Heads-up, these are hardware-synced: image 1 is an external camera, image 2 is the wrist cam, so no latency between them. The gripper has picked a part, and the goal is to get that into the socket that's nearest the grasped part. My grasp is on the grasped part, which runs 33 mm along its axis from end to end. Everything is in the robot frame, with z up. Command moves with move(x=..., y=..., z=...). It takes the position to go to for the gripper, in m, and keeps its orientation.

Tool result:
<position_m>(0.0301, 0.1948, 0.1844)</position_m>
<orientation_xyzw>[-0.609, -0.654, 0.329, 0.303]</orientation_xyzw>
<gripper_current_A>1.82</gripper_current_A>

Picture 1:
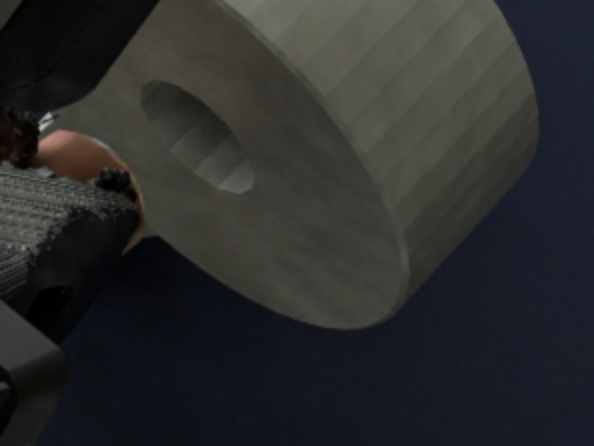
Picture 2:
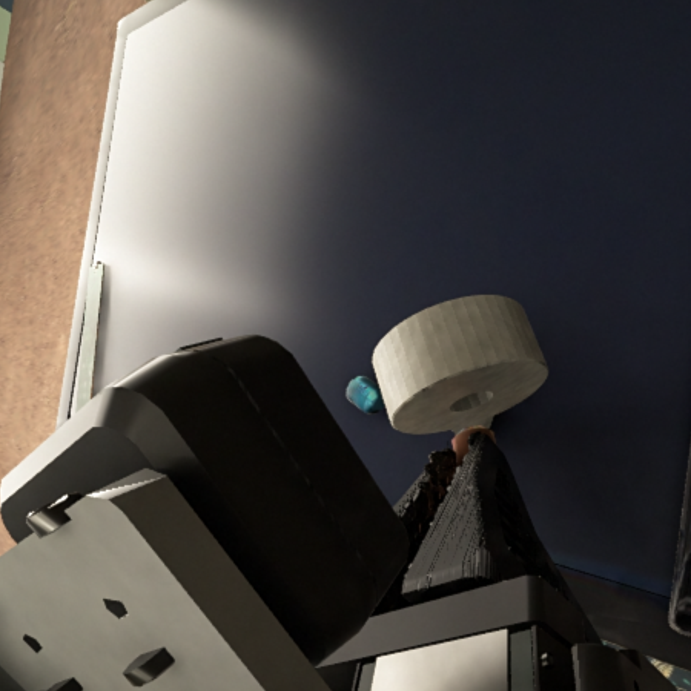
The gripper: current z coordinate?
0.1844 m
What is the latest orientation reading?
[-0.609, -0.654, 0.329, 0.303]
